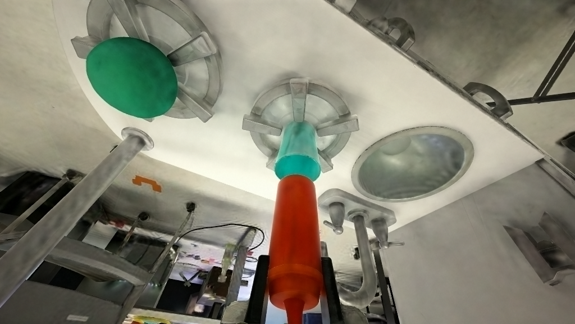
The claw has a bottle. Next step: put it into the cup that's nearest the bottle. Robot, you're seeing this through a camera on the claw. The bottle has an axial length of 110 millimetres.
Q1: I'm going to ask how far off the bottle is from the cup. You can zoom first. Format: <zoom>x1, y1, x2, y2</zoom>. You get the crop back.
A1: <zoom>160, 34, 450, 324</zoom>
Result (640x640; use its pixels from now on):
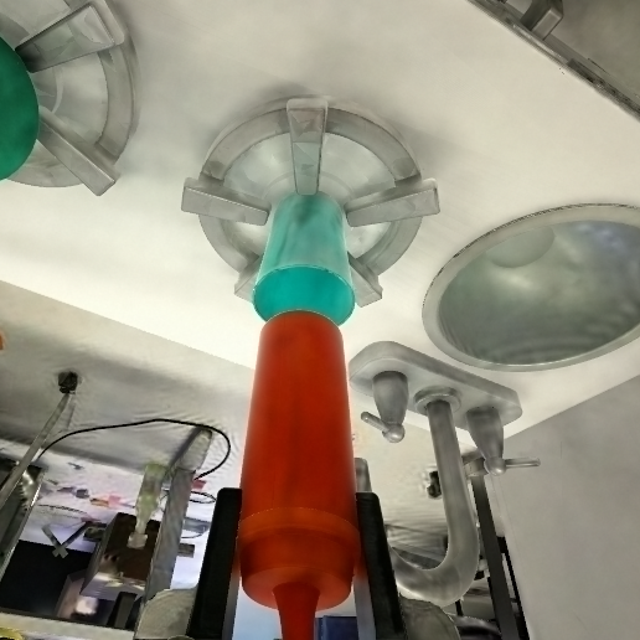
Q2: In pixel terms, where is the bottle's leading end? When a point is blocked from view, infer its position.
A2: [301, 339]
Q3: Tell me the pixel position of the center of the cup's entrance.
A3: [303, 303]
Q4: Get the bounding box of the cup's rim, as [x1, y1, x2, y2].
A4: [255, 267, 352, 333]
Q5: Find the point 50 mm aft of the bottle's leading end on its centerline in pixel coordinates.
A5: [294, 447]
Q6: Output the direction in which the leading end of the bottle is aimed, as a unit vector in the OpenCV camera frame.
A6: [0.08, -0.61, 0.79]
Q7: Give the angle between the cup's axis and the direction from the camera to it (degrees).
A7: 48°
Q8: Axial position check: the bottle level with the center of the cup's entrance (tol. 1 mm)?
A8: no
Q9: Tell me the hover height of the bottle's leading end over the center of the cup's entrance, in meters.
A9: 0.026 m
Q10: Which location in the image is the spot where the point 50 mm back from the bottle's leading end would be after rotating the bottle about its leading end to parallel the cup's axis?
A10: [294, 456]
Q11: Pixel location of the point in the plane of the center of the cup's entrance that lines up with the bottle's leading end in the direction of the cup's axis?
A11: [303, 294]
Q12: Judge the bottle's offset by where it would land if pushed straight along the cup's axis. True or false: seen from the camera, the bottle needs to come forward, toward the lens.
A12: False
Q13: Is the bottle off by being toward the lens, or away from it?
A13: Toward the lens, 6 mm.
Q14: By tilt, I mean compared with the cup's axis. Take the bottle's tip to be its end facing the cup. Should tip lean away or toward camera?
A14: toward
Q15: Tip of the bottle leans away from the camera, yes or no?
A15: Yes
